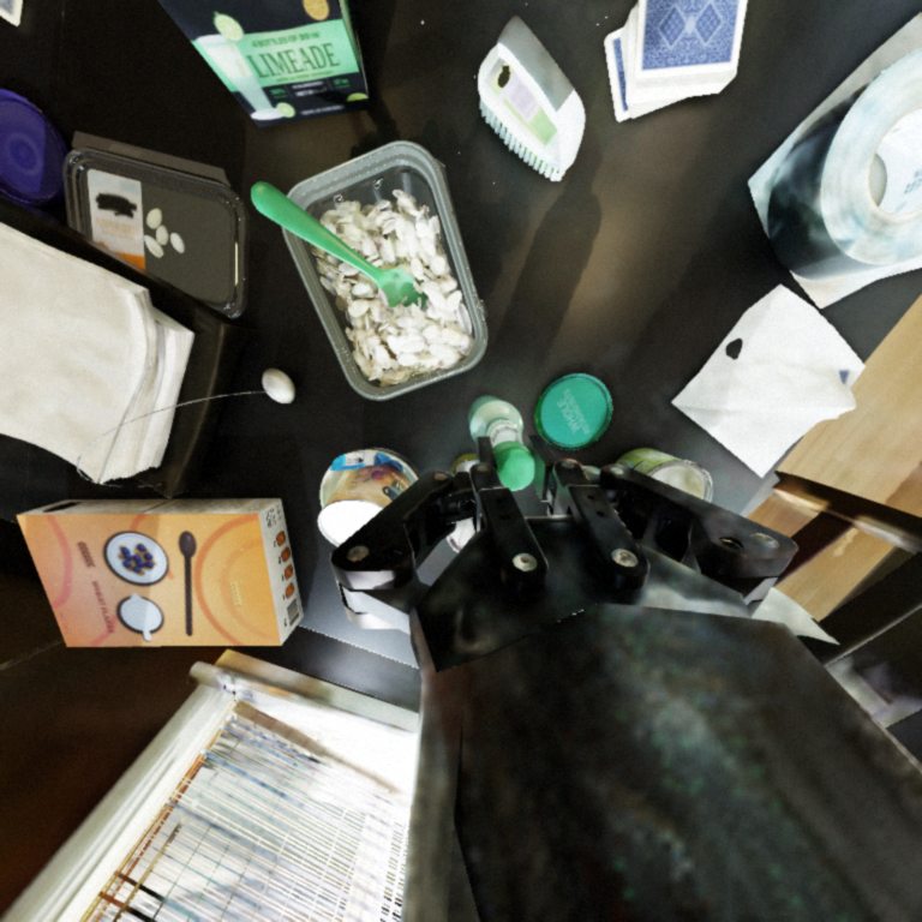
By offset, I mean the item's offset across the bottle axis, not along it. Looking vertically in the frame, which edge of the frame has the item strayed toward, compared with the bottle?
The bottom edge
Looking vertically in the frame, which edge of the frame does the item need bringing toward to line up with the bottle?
The top edge
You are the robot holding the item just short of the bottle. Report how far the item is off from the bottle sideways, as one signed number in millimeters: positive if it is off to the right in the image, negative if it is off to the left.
-4 mm
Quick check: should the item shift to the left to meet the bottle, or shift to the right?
It should shift to the right.
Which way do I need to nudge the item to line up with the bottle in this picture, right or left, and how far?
Right, 4 mm
